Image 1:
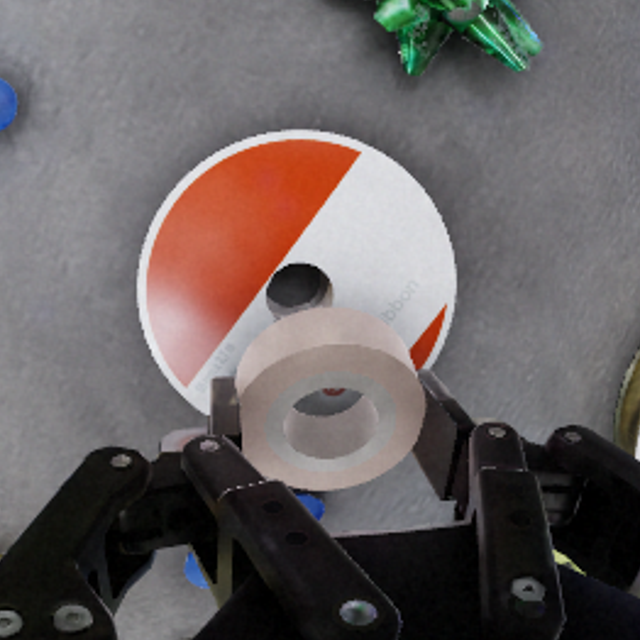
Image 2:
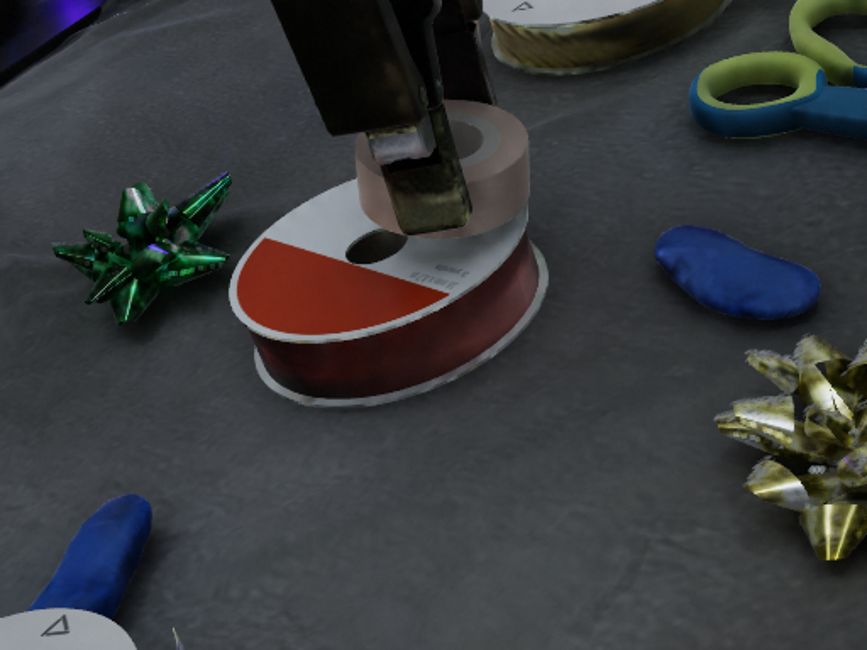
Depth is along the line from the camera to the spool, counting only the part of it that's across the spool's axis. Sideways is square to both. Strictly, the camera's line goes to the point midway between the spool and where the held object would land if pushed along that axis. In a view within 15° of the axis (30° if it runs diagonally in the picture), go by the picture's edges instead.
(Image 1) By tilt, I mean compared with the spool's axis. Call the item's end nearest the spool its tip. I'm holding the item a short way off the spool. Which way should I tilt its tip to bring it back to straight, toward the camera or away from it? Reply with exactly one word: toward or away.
away
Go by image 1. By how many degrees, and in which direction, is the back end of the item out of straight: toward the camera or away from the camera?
14°, away from the camera
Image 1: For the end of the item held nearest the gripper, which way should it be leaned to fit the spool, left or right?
right
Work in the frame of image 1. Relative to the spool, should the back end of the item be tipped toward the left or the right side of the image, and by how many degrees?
Toward the right side, 5 degrees
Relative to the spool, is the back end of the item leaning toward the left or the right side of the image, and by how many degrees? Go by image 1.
Toward the left side, 5 degrees
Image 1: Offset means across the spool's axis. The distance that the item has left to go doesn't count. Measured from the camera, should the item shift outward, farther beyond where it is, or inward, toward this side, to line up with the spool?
Inward
